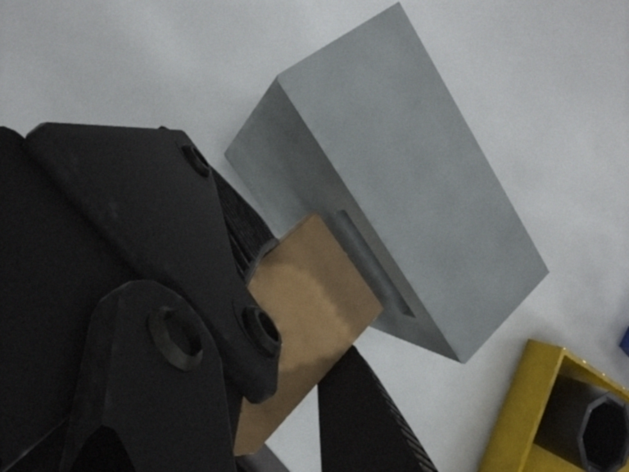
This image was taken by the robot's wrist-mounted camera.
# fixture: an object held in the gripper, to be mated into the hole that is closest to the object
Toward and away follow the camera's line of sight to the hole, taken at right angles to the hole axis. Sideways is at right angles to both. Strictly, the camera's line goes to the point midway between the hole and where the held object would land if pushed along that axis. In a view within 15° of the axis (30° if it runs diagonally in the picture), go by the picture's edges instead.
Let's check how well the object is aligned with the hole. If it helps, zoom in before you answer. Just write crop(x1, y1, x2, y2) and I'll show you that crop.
crop(210, 140, 450, 380)
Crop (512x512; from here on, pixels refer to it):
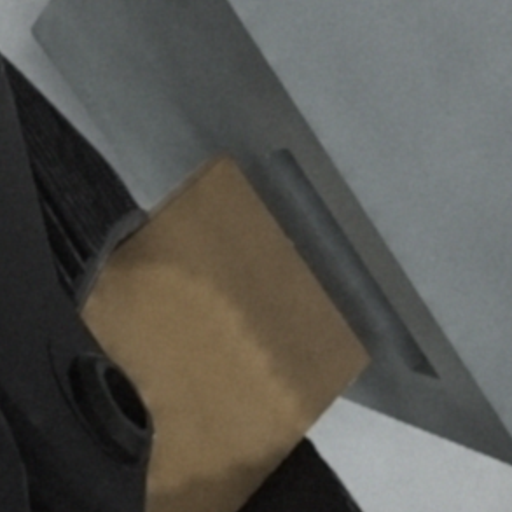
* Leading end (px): (292, 259)
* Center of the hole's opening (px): (352, 266)
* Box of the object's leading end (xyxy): [208, 151, 374, 359]
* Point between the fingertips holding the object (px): (184, 349)
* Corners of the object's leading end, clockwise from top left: (208, 157), (229, 151), (374, 359), (348, 355)
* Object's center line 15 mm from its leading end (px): (218, 332)
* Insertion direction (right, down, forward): [0.75, -0.59, 0.30]
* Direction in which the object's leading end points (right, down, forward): [0.68, -0.61, 0.41]
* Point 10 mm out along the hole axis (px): (298, 314)
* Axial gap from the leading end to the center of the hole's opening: 0.4 cm
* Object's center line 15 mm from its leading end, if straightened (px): (210, 328)
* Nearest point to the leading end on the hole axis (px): (332, 283)
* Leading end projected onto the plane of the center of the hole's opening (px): (311, 243)
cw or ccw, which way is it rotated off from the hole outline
cw
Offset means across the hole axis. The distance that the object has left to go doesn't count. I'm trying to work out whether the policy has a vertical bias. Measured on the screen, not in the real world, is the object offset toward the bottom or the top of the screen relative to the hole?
Top
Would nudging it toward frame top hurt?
Yes
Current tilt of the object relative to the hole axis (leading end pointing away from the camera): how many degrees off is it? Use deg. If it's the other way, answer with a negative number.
6
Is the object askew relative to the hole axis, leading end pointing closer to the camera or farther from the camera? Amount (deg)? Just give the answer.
6 deg farther
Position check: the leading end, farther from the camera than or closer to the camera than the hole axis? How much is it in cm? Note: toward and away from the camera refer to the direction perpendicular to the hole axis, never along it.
0.6 cm farther
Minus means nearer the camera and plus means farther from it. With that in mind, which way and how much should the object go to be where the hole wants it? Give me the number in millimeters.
-6 mm
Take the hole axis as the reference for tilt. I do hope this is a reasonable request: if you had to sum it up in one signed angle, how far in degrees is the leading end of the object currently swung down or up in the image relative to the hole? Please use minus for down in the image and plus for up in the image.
+4°
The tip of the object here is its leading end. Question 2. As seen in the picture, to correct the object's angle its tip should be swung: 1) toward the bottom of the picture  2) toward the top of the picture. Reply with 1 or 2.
1
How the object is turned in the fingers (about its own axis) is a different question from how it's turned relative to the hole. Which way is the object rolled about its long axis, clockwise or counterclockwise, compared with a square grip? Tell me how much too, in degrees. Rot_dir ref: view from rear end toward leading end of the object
0 deg
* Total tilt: 8 deg
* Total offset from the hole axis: 0.9 cm
